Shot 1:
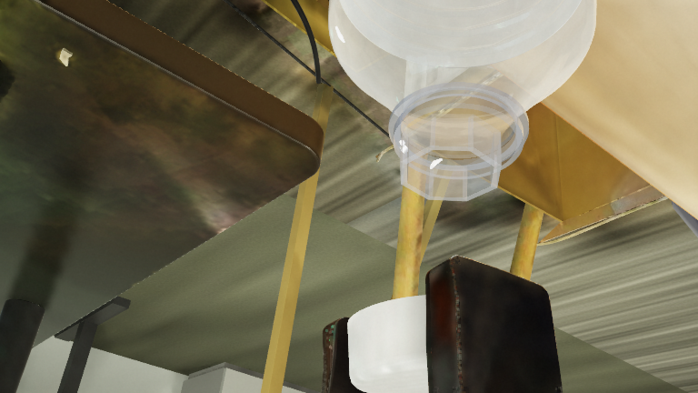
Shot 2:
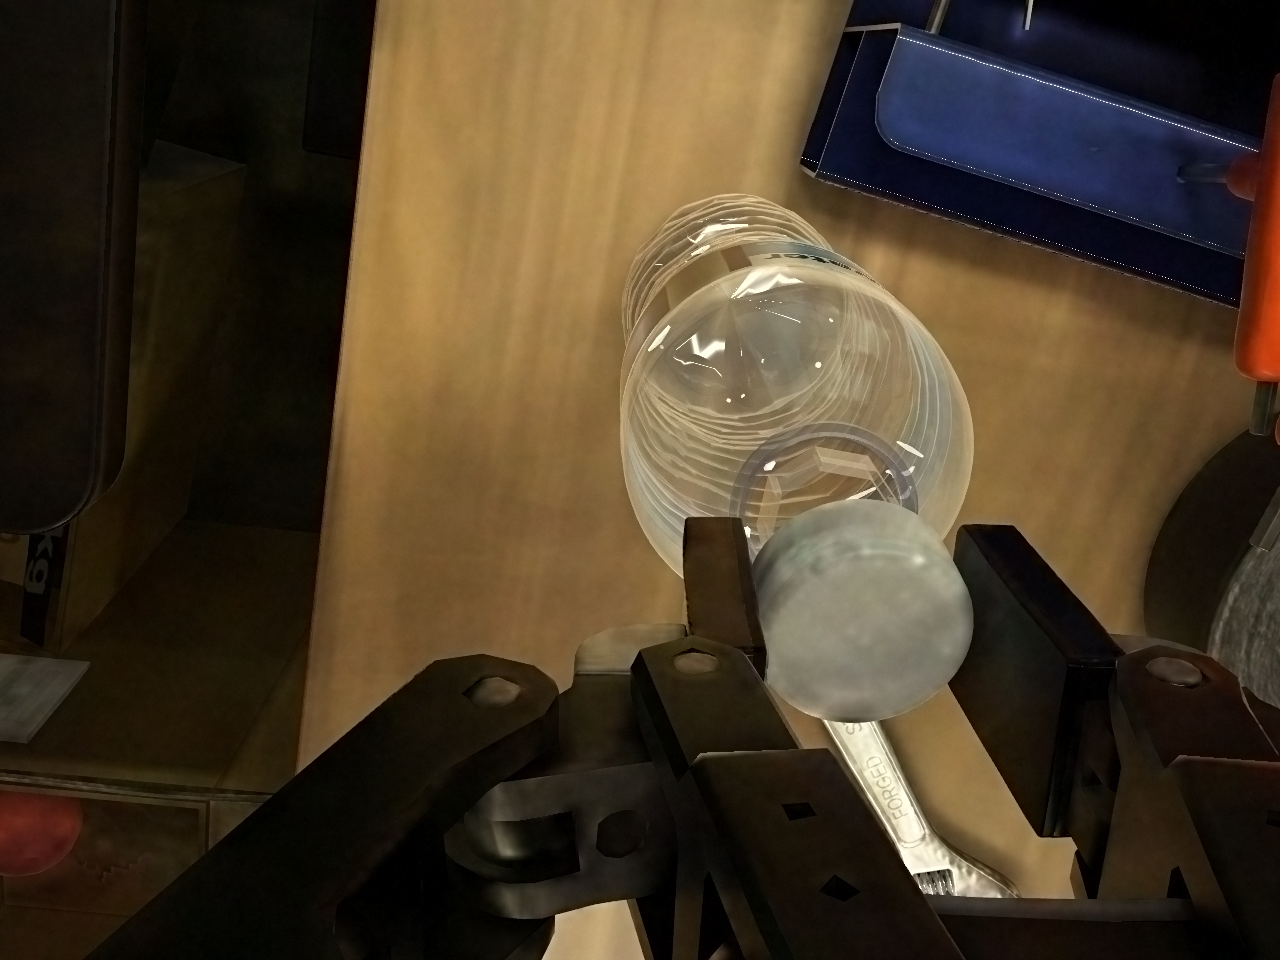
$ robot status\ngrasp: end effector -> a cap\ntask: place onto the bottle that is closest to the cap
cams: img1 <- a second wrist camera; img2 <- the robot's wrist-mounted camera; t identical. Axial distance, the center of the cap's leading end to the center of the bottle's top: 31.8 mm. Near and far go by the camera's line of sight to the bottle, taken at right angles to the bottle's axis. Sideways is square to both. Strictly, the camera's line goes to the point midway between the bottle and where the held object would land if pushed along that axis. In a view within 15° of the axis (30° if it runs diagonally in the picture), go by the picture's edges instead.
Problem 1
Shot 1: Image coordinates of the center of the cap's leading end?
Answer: (419, 318)

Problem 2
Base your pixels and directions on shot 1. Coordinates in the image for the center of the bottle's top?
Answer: (449, 175)

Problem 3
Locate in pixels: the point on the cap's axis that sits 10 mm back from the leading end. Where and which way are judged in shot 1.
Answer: (426, 373)

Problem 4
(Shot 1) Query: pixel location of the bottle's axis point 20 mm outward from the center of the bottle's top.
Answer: (447, 262)

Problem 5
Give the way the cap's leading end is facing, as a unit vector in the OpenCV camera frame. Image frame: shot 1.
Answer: [-0.08, -0.88, 0.46]

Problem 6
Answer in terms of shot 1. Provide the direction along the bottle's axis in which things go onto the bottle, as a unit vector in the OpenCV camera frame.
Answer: [0.10, -0.85, 0.52]

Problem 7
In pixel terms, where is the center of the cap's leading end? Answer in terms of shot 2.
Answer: (848, 590)

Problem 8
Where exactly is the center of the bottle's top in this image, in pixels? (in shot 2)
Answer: (832, 530)

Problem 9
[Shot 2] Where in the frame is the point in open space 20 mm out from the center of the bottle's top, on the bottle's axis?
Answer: (852, 583)

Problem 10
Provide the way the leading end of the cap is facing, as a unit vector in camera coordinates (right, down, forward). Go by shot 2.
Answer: [-0.03, -0.49, 0.87]

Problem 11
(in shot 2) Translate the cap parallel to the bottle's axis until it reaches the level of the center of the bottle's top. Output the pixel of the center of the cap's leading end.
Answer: (817, 505)

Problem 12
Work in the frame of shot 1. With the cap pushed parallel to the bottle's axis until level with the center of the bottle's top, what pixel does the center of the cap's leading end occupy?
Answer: (426, 173)

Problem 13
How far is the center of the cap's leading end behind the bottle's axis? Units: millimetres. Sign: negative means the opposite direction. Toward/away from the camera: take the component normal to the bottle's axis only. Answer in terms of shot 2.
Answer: -4.7

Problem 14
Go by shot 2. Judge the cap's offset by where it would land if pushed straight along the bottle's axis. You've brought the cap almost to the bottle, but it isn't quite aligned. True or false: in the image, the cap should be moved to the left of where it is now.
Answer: False

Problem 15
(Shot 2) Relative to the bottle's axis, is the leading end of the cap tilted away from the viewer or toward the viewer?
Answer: toward

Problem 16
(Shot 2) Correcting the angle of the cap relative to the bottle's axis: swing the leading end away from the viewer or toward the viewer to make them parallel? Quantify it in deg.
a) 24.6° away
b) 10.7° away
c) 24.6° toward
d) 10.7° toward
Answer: b
